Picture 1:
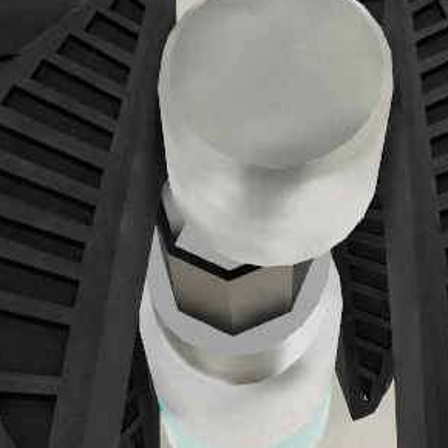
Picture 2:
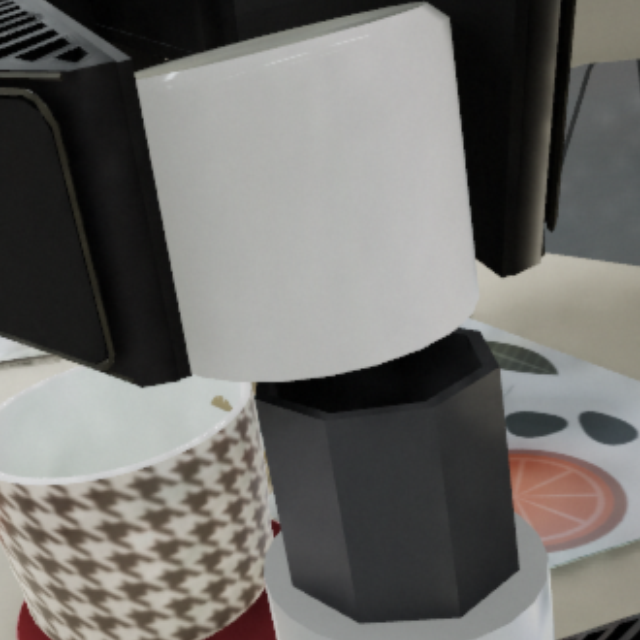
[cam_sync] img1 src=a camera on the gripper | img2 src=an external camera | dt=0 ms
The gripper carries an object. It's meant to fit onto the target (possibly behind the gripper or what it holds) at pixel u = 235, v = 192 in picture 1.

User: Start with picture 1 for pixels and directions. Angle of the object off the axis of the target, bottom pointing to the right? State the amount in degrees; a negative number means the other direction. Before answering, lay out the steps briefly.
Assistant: Bottom at (274, 158)
20 mm back along its center line: (276, 86)
If it were straight, that would be at (274, 89)
The difference has a component of 2.3 px to the right
At about 7.64 px/mm, that's 2.3 / 7.64 = 0.3 mm
Its upper end leans asin(0.3 / 20) = 1° that way, so its bottom points to the left
Answer: -1
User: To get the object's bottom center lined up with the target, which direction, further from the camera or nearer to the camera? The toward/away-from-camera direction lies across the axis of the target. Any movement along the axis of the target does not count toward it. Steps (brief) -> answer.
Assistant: Picture 1: bottom at (274, 158), target at (235, 192)
Picture 2: bottom at (311, 313), target at (368, 364)
Let g be the gap along the axis, d the offset away from picture 1's camera, and s the offset to the right in picture 1
s ≈ 5.8 mm
In picture 1 it looks 4.0 mm out along the axis: 0.4 g + 0.92 d - 0.04 s = 4.0
In picture 2 it looks 5.7 mm out along the axis: 0.92 g - 0.35 d - 0.19 s = 5.7
Solving: g = 7.8 mm, d = 1.2 mm
Answer: Nearer
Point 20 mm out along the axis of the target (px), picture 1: (231, 128)
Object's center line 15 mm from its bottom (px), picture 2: (284, 162)
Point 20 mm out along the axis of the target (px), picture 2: (339, 174)
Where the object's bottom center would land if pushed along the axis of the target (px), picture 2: (323, 385)
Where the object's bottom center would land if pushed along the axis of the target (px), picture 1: (274, 181)
